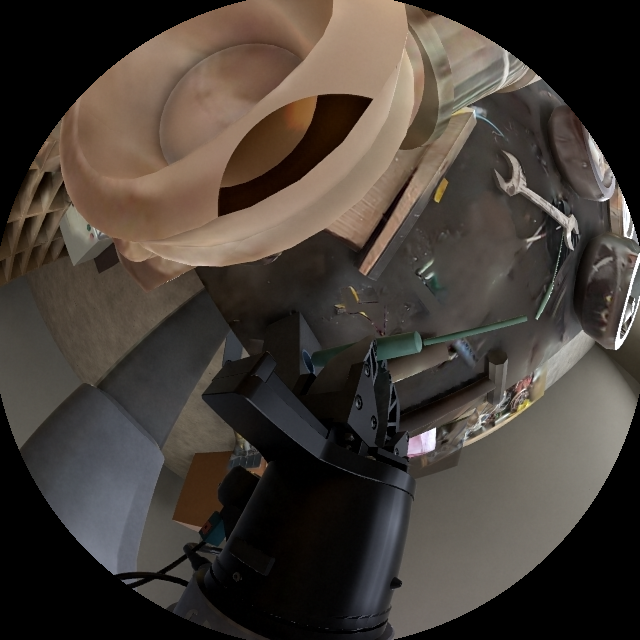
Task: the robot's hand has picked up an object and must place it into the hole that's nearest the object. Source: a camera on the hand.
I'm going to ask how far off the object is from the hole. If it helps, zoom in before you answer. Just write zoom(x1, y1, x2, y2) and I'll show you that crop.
zoom(250, 310, 350, 410)
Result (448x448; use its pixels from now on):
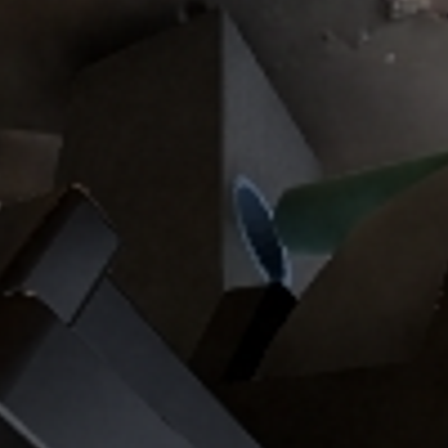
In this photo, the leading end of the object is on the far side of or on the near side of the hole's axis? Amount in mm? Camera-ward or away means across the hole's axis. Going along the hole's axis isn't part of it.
Unclear from this view: somewhere between 1 mm to the near side and 12 mm to the far side. I'd look again from closer, or from another side.
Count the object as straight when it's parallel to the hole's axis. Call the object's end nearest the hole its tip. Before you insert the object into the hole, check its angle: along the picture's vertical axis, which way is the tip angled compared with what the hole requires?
Up
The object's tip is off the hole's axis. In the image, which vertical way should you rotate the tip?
Down
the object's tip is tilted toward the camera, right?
no
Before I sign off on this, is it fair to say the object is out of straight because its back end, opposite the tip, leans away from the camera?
No
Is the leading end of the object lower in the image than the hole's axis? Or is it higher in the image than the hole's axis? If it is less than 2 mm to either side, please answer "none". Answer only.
none
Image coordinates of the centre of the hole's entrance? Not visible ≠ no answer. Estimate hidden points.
x=262, y=233
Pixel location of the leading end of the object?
x=286, y=223
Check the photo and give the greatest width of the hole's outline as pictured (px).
104 px
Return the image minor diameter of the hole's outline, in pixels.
30 px
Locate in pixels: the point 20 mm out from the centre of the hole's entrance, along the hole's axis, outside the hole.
x=356, y=196
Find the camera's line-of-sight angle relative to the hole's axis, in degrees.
73°
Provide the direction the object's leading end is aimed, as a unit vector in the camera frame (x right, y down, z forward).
[-0.75, 0.23, 0.62]
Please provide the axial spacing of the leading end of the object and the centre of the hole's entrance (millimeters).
5 mm
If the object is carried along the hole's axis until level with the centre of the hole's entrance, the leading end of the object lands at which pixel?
x=262, y=232
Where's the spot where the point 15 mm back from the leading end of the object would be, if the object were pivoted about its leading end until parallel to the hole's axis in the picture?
x=357, y=194
